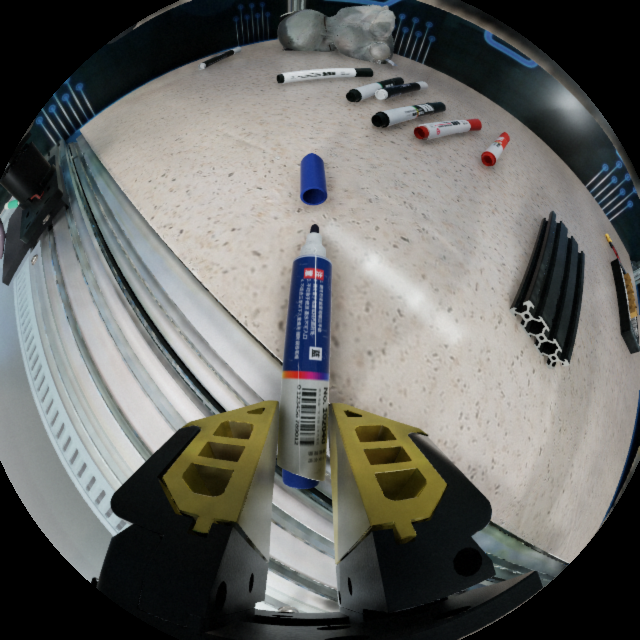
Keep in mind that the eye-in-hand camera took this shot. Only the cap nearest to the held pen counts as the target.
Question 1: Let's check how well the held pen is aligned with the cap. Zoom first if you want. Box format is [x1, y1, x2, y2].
[260, 160, 410, 310]
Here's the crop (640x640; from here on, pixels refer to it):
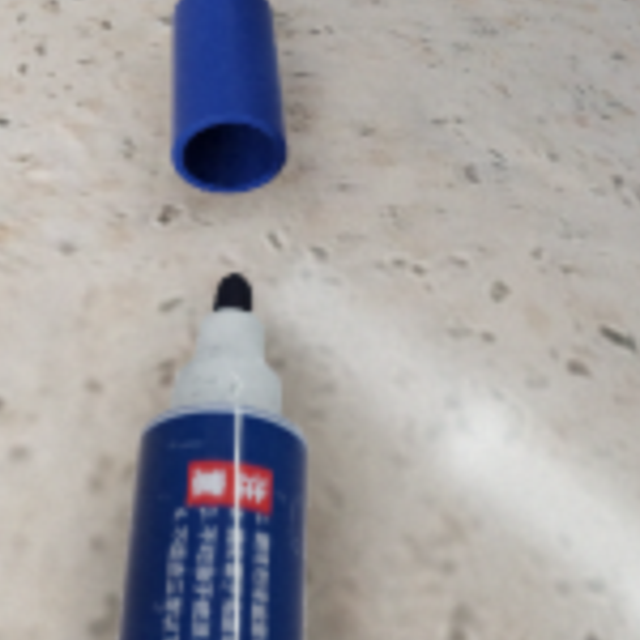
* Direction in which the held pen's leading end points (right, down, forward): [0.04, -0.96, 0.28]
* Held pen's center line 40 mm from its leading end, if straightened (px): [252, 585]
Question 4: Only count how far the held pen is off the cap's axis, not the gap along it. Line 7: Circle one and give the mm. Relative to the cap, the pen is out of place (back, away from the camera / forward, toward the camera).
Forward, toward the camera, 2.0 mm
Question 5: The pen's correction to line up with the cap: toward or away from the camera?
Away
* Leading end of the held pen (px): [235, 275]
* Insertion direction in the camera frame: [-0.05, -0.96, 0.27]
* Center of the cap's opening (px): [229, 156]
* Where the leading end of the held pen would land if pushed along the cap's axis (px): [228, 145]
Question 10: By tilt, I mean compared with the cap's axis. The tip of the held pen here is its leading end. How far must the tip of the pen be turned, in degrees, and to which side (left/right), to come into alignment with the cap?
6 degrees, left
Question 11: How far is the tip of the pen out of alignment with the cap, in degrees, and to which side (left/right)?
6 degrees, right
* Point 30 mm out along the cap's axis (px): [239, 334]
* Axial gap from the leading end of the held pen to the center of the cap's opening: 22.7 mm
